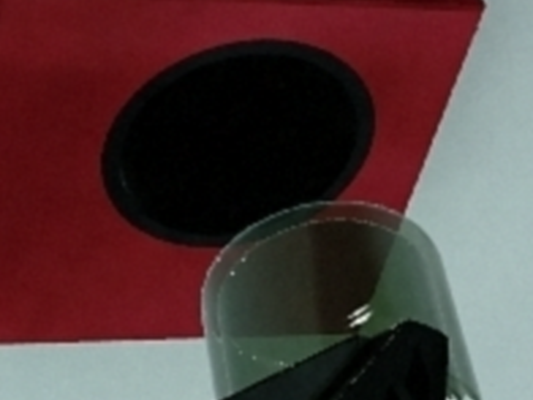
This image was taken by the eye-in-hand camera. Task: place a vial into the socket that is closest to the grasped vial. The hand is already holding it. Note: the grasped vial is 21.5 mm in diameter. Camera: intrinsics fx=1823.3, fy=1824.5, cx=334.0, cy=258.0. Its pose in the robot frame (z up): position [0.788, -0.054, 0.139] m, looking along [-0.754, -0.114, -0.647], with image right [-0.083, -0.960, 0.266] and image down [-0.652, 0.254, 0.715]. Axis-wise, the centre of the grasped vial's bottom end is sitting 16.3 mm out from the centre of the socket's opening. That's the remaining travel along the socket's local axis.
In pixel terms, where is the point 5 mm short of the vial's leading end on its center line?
[331, 328]
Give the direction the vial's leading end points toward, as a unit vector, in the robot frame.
[-0.05, -0.10, -0.99]
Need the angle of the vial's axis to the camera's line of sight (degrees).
47
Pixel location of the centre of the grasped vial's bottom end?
[322, 286]
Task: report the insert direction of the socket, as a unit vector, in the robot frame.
[0.00, 0.00, -1.00]
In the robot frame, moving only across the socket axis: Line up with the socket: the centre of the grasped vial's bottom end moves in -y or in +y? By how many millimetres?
3.1 mm +y
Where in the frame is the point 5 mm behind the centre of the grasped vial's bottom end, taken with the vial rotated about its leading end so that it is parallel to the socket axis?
[337, 329]
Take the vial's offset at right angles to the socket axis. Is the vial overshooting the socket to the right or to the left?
right
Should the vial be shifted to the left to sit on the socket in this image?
Yes
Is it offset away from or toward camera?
Away
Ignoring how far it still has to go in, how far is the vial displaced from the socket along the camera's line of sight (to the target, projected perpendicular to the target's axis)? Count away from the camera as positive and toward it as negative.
+3.1 mm
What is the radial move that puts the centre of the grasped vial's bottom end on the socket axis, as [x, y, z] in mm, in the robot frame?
[2.7, 3.1, 0.0]
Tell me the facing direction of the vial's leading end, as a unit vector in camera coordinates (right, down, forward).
[-0.16, -0.70, 0.69]
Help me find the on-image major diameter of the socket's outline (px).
244
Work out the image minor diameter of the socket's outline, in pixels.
171
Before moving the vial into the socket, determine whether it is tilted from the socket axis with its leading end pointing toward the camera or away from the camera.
Away
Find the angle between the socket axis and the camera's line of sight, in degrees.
45
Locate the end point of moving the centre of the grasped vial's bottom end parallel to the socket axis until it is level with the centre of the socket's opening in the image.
[276, 160]
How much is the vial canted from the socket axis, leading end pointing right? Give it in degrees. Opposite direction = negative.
6
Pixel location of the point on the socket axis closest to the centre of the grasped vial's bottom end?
[284, 276]
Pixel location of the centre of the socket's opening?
[240, 148]
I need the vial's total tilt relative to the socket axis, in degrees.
7
